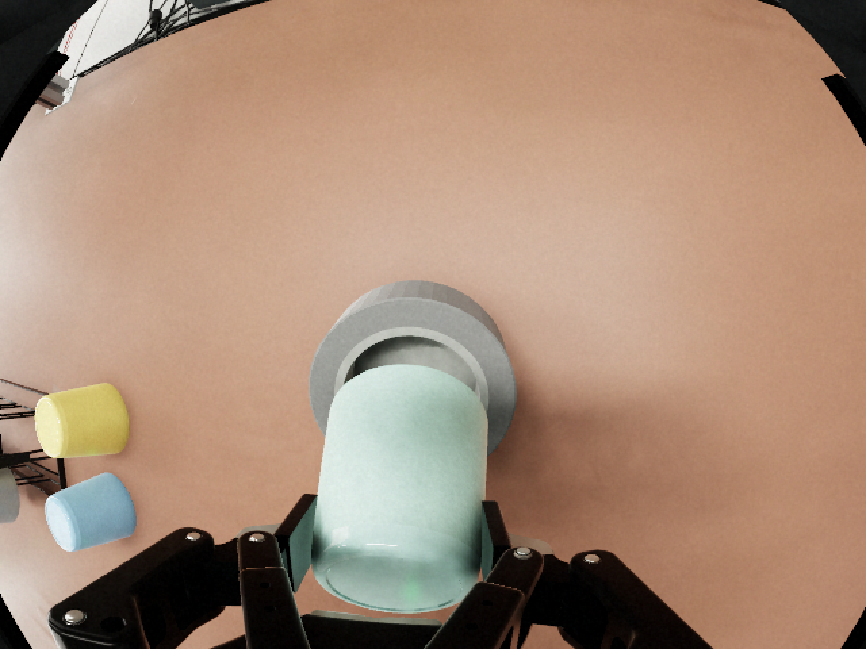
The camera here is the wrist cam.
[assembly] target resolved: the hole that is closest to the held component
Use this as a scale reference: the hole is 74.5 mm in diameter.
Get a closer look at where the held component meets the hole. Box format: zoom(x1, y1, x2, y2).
zoom(230, 170, 640, 580)
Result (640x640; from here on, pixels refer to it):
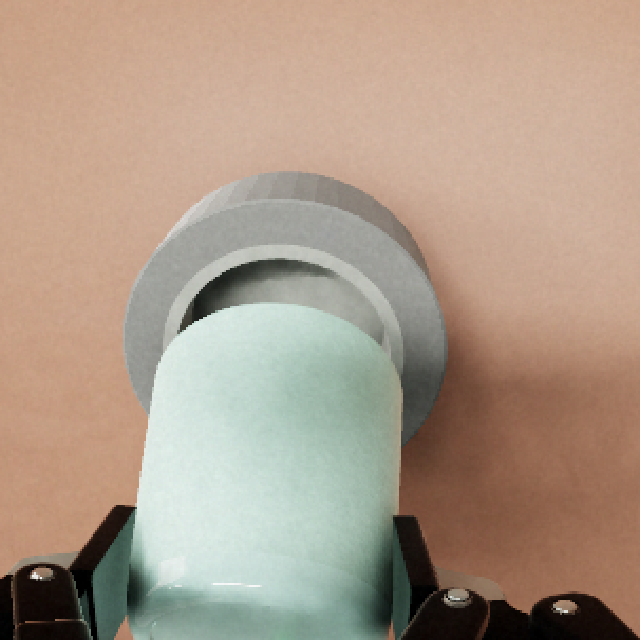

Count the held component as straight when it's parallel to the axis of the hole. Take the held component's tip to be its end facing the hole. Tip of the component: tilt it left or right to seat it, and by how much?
Right by 3°

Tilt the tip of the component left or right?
Right

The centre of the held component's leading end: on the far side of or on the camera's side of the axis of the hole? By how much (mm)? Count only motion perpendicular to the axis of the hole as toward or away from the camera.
4.1 mm to the camera's side

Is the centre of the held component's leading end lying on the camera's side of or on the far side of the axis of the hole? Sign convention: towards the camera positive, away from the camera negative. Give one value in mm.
4.1

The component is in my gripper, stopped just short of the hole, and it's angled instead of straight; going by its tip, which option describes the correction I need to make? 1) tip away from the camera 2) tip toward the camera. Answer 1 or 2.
1

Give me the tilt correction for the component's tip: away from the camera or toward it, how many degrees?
Away from the camera, 13°

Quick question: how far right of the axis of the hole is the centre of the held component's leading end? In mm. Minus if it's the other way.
0.9
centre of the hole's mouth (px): (281, 360)
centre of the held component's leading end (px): (277, 402)
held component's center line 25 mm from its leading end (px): (271, 466)
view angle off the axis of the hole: 28°
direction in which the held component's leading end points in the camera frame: [0.02, -0.51, 0.86]
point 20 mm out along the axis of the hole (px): (277, 389)
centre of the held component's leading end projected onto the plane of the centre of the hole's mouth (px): (286, 350)
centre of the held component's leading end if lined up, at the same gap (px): (273, 413)
